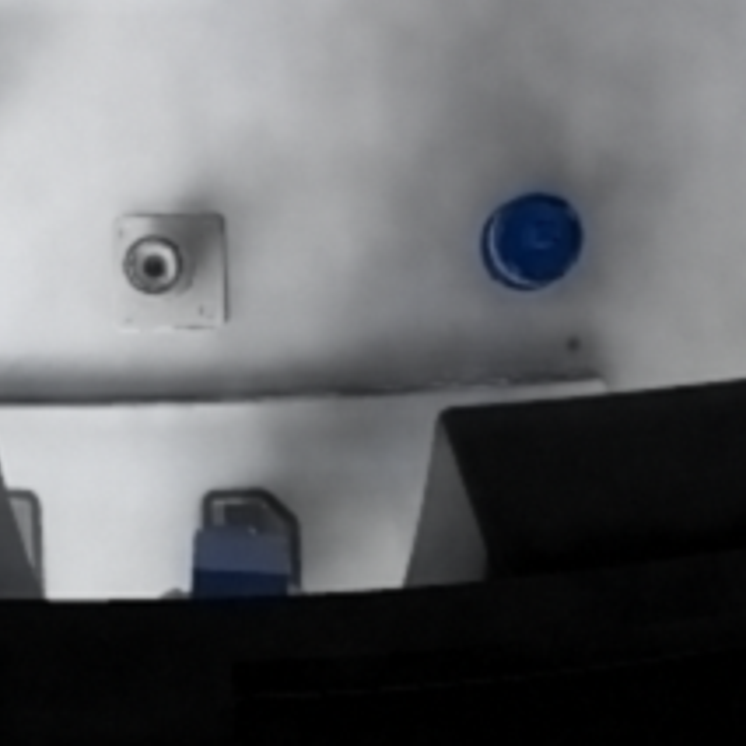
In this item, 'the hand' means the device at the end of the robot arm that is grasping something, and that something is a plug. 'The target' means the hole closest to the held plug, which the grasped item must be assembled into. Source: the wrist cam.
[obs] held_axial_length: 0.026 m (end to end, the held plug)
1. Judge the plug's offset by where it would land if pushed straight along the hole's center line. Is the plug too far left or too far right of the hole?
left

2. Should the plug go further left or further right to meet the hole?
right

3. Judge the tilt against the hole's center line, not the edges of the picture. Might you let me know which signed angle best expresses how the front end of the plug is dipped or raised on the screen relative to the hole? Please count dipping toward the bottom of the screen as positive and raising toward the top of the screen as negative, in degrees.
-10°

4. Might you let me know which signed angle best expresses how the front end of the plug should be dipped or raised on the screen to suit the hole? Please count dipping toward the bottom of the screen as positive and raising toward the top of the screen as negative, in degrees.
+10°

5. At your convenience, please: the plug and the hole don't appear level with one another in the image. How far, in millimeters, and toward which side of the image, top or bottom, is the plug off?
Toward the bottom, 1.5 mm

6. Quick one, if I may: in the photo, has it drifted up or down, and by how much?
Down, 1.5 mm

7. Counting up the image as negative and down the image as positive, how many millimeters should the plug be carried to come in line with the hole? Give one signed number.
-1.5 mm
